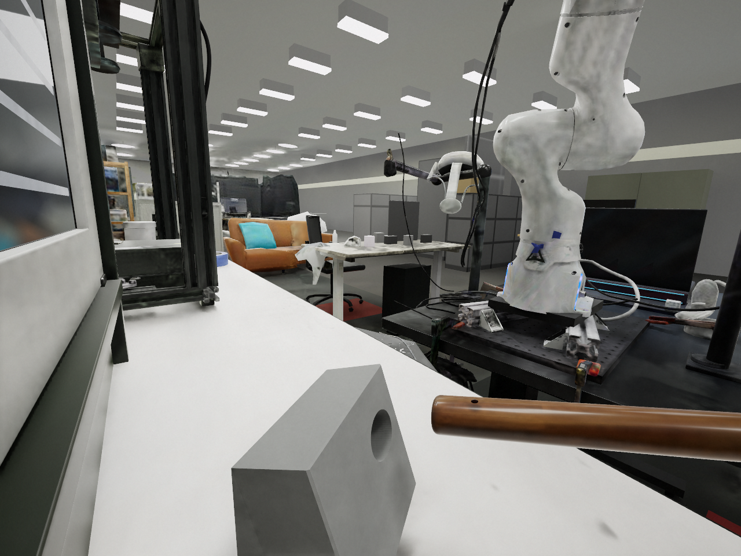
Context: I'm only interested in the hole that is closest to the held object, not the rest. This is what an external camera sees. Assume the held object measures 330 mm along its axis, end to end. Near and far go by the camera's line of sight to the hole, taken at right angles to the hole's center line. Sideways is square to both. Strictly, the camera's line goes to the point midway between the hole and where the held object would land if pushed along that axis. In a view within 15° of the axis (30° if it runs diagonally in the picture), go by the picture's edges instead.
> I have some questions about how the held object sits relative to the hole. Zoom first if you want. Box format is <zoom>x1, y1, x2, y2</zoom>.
<zoom>280, 200, 620, 540</zoom>
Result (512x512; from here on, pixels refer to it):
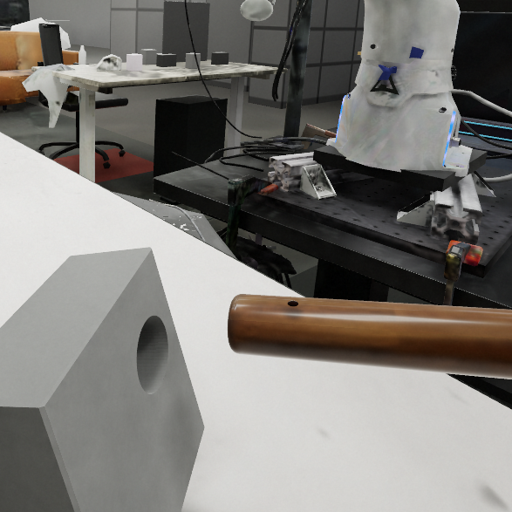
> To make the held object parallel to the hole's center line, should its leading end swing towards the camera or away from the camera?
Away
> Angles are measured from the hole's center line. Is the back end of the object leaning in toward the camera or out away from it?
away
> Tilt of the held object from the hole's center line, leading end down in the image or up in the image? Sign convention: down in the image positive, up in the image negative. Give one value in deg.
-6
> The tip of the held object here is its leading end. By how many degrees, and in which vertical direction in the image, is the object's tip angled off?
6° up
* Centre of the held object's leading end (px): (230, 322)
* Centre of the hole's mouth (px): (153, 353)
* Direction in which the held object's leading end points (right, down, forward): [-0.92, 0.08, 0.38]
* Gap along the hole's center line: 22.4 mm
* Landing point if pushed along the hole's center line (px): (149, 325)
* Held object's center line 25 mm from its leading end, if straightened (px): (336, 317)
